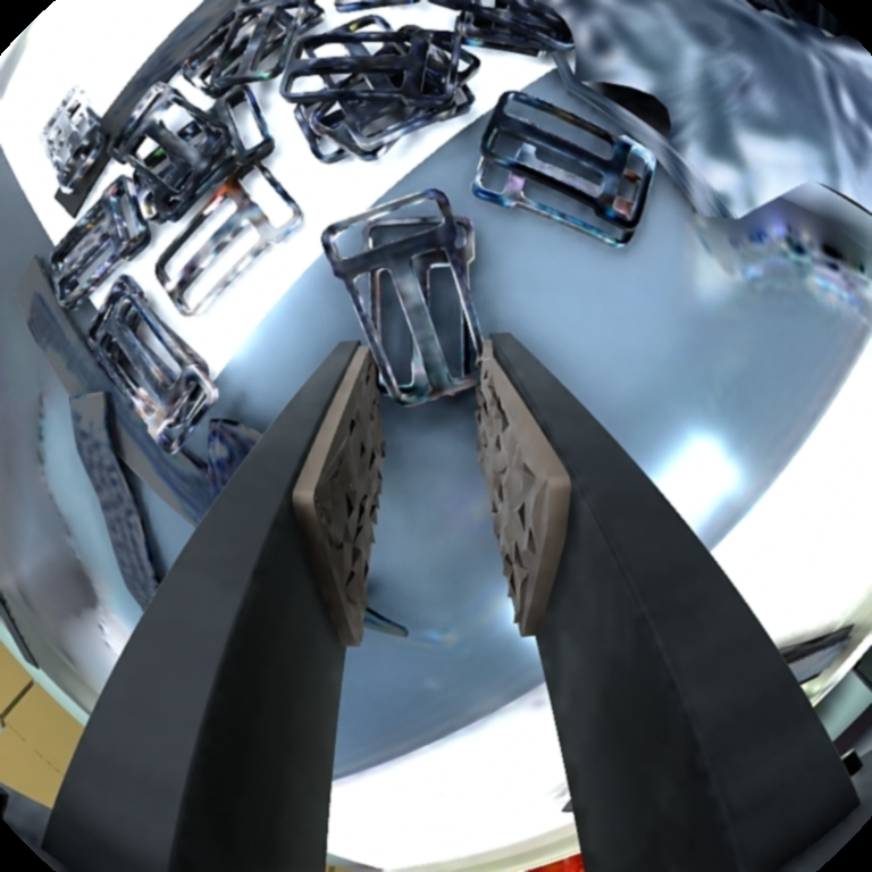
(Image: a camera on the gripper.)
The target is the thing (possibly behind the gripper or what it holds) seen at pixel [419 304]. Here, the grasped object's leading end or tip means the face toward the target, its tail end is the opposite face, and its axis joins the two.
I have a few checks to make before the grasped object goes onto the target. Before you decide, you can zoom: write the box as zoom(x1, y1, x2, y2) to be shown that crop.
zoom(260, 150, 580, 470)
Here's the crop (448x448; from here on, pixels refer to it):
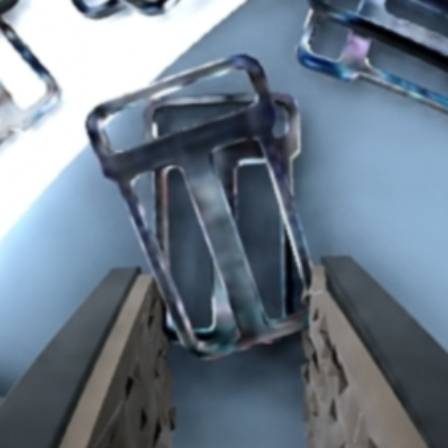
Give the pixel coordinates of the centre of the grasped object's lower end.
[215, 213]
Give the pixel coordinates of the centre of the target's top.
[223, 216]
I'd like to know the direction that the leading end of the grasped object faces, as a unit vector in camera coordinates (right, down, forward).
[-0.04, -0.49, 0.87]
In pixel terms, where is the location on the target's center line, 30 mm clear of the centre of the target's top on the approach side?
[209, 191]
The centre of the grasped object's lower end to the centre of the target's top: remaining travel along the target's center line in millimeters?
Unclear when looking along the axis: probably 0 to 9 mm. A side view would settle it.
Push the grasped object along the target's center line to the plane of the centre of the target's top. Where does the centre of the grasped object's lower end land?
[218, 217]
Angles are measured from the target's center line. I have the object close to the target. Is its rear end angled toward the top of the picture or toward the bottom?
Bottom
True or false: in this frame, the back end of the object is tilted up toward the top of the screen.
False
